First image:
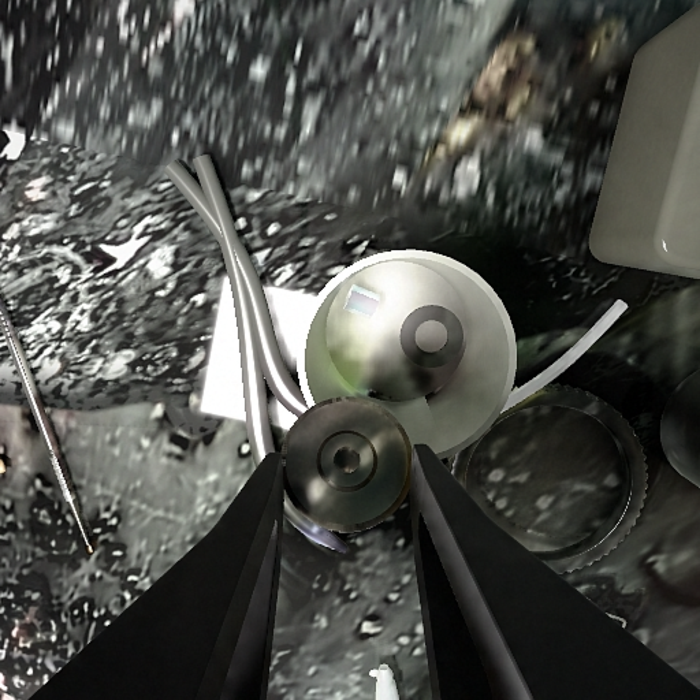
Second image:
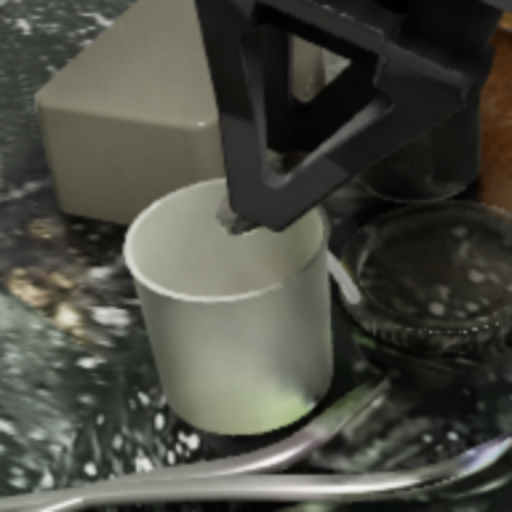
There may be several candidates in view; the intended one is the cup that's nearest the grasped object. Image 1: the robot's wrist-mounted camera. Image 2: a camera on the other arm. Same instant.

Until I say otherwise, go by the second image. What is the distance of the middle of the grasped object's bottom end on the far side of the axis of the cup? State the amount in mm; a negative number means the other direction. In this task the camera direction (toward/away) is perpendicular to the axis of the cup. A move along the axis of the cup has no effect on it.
-21
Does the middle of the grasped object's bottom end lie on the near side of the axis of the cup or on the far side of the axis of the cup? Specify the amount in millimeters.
21 mm to the near side
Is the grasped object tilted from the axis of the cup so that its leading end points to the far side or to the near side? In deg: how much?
14° to the near side
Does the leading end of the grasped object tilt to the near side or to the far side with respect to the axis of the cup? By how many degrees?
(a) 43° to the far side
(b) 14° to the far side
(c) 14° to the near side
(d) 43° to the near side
c
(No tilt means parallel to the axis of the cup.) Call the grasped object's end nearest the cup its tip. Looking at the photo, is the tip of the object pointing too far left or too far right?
It's pointing too far right.
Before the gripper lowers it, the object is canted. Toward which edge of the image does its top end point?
Left
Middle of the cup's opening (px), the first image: (406,361)
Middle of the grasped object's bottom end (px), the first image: (346,464)
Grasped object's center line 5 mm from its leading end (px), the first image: (347,461)
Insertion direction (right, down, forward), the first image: [0.03, -0.17, 0.98]
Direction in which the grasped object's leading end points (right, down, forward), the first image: [-0.02, 0.34, 0.94]
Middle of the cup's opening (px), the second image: (226,235)
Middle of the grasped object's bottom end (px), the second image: (272,200)
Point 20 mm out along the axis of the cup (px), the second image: (218,178)
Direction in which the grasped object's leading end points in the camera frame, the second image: [0.50, 0.74, 0.45]
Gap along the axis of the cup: 25 mm
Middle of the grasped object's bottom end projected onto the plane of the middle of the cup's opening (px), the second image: (281,274)
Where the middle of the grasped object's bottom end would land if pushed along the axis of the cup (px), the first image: (349,431)
